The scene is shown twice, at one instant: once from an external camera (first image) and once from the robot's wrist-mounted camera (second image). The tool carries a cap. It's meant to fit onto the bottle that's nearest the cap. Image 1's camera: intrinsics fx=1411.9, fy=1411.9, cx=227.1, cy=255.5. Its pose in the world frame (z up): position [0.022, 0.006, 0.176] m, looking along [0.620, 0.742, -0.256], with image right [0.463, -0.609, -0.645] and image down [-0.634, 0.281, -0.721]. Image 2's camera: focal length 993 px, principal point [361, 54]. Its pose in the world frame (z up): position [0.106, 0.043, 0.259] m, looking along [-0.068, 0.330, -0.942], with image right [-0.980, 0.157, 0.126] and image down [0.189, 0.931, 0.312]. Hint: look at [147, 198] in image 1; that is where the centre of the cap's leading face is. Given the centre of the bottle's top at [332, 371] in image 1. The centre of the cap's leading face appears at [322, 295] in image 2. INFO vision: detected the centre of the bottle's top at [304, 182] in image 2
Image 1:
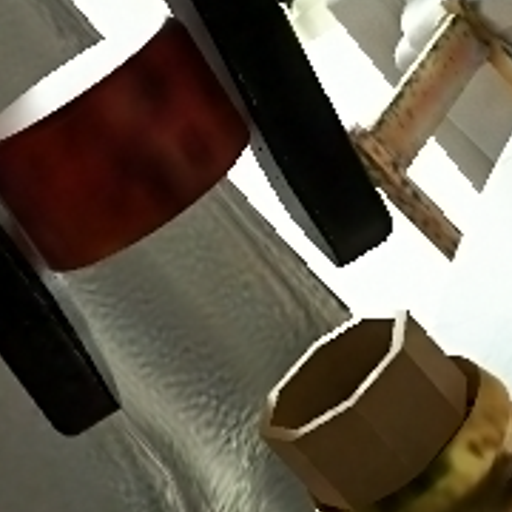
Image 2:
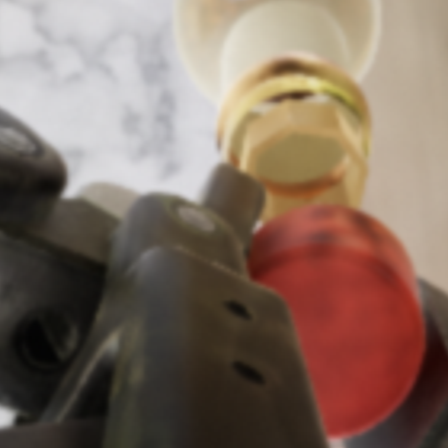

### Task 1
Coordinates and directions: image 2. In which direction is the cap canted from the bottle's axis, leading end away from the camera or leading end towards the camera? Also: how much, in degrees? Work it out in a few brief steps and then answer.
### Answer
Leading end at [322, 295]
10 mm back along its center line: [322, 333]
If it were straight, that would be at [329, 341]
The difference has a component of 8.7 px towards the camera
At about 7.27 px/mm, that's 8.7 / 7.27 = 1.2 mm
Its rear end leans asin(1.2 / 10) = 7° that way, so its leading end points away from the camera
=> away, 7°
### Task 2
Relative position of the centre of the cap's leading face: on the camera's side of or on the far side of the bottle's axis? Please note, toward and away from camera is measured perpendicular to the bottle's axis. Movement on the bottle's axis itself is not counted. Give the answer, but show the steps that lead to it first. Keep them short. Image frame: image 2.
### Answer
Image 2: leading end at [322, 295], bottle at [304, 182]
Image 1: leading end at [147, 198], bottle at [332, 371]
Let g be the gap along the axis, d the offset away from image 2's camera, and s the offset to the right in image 2
s ≈ -0.2 mm
In image 2 it looks 14.4 mm out along the axis: 0.44 g + 0.9 d = 14.4
In image 1 it looks 24.8 mm out along the axis: 0.93 g + 0.28 d - 0.22 s = 24.8
Solving: g = 25.6 mm, d = 3.5 mm
=> far side
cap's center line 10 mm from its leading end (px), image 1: [90, 114]
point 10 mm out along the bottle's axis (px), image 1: [269, 301]
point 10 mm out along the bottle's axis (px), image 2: [310, 213]
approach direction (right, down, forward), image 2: [-0.13, -0.31, 0.94]
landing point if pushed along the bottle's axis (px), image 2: [307, 204]
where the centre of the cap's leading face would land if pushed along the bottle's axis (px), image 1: [309, 377]
